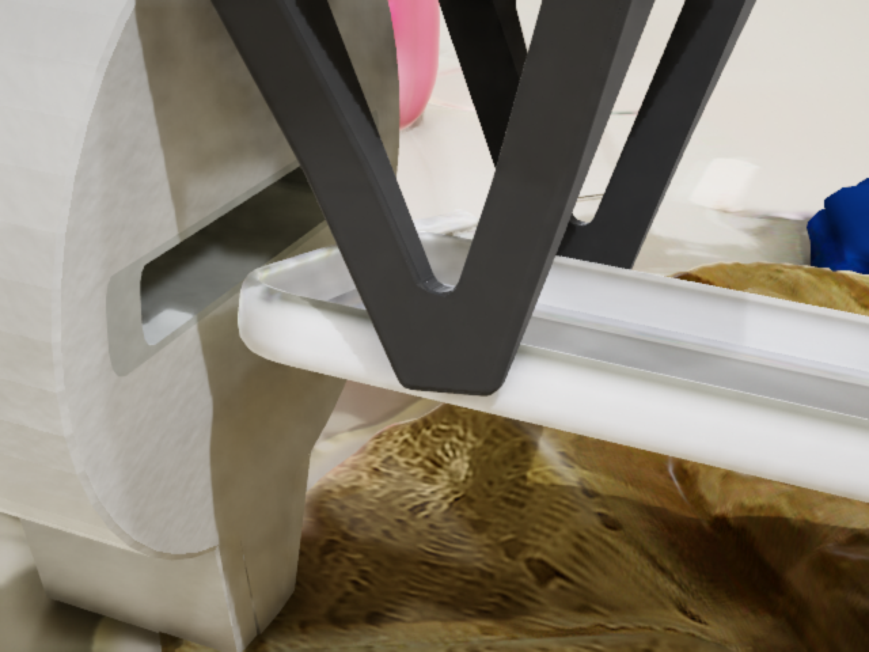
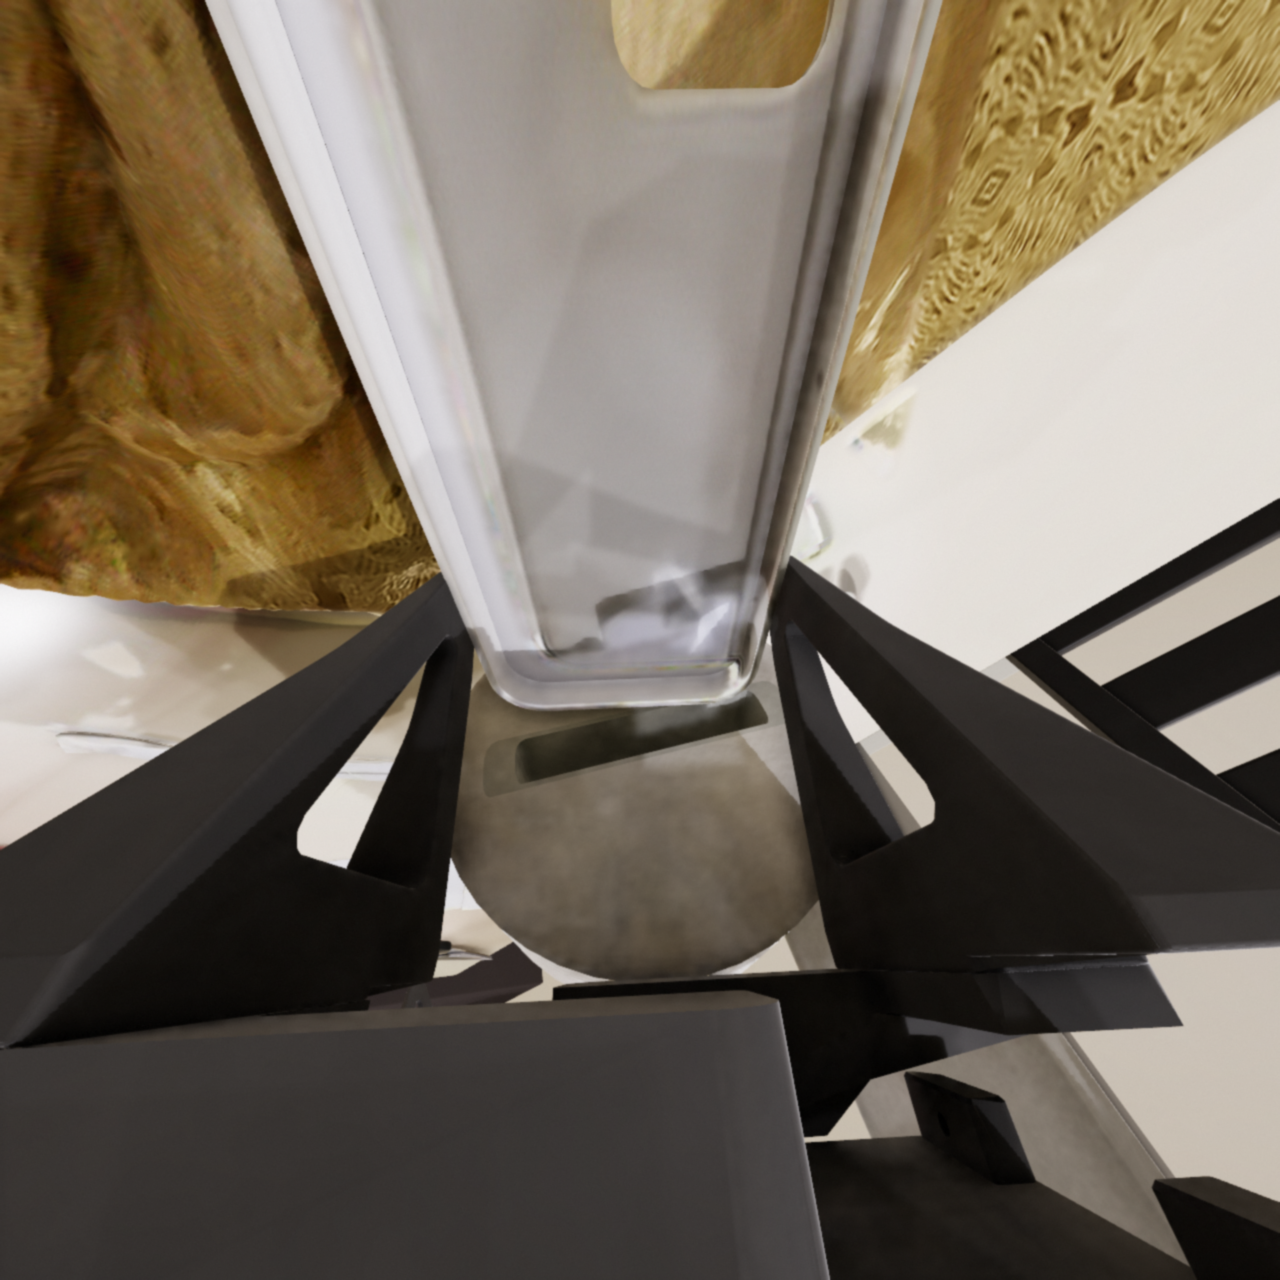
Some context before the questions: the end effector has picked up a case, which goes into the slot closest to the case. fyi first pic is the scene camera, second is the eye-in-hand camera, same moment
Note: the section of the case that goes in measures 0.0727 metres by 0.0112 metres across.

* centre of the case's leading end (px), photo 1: (309, 276)
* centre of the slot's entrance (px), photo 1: (265, 226)
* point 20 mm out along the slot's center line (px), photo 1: (371, 248)
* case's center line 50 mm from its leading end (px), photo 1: (587, 336)
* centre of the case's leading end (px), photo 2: (626, 695)
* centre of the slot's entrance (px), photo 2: (644, 731)
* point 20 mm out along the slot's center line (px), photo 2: (645, 689)
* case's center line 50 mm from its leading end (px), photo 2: (618, 551)
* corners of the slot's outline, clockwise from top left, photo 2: (512, 741), (751, 687), (771, 722), (516, 785)
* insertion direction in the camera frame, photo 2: [0.00, 0.71, 0.71]
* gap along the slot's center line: 7 mm
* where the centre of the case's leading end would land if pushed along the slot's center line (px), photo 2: (626, 709)
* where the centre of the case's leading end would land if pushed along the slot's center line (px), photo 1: (274, 269)

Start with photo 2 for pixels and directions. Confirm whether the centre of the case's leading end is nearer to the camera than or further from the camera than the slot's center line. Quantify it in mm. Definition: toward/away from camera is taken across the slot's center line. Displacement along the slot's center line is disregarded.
further, 8 mm

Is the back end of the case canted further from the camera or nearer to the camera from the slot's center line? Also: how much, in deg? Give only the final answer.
0°

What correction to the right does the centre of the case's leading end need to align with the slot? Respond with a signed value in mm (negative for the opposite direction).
5

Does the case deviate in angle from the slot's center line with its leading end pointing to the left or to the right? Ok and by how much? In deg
right, 1°

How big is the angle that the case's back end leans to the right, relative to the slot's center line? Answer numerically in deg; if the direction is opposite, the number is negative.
-1

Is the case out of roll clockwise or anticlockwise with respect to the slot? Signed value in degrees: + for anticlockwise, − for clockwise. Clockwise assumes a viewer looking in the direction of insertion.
-13

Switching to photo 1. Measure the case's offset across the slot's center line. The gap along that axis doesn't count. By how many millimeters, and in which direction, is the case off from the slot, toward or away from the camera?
7 mm away from the camera
